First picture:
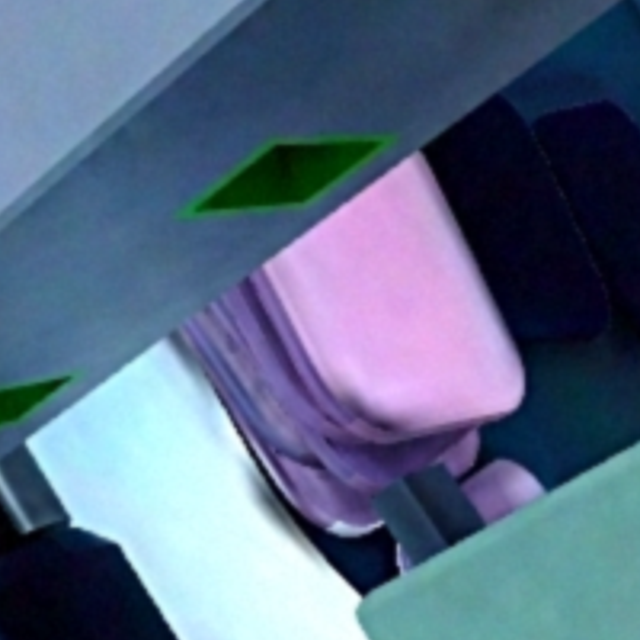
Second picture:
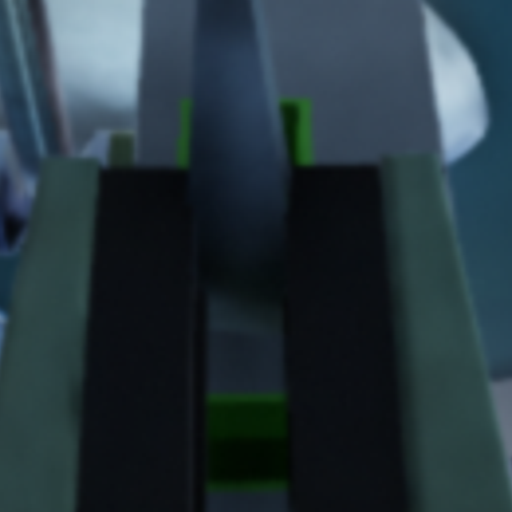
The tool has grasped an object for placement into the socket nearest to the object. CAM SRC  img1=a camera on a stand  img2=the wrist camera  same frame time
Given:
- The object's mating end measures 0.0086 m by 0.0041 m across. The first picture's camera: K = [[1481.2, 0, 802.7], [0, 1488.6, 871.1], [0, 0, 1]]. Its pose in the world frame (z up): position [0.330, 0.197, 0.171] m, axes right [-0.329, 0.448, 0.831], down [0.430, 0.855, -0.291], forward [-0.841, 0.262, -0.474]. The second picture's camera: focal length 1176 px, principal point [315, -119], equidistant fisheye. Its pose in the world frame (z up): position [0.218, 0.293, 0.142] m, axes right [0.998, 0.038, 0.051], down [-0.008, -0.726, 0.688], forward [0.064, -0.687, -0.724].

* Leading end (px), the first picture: [406, 480]
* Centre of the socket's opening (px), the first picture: [291, 175]
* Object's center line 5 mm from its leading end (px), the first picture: [440, 530]
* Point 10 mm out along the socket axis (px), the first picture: [356, 294]
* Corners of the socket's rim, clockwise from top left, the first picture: [190, 212], [275, 145], [385, 141], [304, 202]
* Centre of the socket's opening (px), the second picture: [253, 441]
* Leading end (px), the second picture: [249, 315]
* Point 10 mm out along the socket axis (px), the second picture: [252, 411]
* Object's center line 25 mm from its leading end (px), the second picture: [241, 209]
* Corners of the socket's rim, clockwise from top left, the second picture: [189, 402], [315, 400], [320, 480], [189, 483]
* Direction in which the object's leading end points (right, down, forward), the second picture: [-0.02, 0.66, 0.75]
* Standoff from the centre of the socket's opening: 24.5 mm
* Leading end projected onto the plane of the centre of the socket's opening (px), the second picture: [250, 403]
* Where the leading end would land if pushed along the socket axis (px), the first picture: [253, 205]

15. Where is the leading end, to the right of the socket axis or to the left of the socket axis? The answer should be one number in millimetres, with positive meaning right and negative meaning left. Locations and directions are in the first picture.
-3.9

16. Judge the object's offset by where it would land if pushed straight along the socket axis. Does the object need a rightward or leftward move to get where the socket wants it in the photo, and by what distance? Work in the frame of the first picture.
Rightward, 3.9 mm

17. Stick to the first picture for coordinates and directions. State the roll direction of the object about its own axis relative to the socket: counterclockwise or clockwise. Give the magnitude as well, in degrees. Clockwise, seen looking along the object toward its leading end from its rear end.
7 deg clockwise

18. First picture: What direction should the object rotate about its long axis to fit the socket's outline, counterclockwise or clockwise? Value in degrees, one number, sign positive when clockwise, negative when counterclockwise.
-7

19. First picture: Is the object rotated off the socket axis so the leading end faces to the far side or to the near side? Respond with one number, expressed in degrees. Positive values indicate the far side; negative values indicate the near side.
2

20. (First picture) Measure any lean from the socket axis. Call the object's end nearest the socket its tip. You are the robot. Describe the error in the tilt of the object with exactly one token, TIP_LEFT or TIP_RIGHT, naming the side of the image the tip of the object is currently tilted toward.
TIP_LEFT

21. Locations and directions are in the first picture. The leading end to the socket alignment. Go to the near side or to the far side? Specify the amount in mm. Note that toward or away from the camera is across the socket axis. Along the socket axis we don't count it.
2.9 mm to the near side

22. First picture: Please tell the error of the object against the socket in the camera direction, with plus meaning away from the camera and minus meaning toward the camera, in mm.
+2.9 mm

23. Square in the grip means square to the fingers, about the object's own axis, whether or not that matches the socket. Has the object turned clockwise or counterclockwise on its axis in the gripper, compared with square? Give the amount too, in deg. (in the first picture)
6 deg clockwise

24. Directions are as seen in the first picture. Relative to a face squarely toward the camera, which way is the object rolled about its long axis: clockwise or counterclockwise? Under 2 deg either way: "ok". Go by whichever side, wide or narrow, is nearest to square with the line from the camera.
Counterclockwise

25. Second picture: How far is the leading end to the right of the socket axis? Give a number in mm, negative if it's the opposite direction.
-0.2

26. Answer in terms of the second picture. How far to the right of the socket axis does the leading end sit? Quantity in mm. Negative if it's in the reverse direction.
-0.2

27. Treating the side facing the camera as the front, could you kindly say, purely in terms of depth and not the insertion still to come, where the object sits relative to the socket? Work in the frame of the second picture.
Behind it
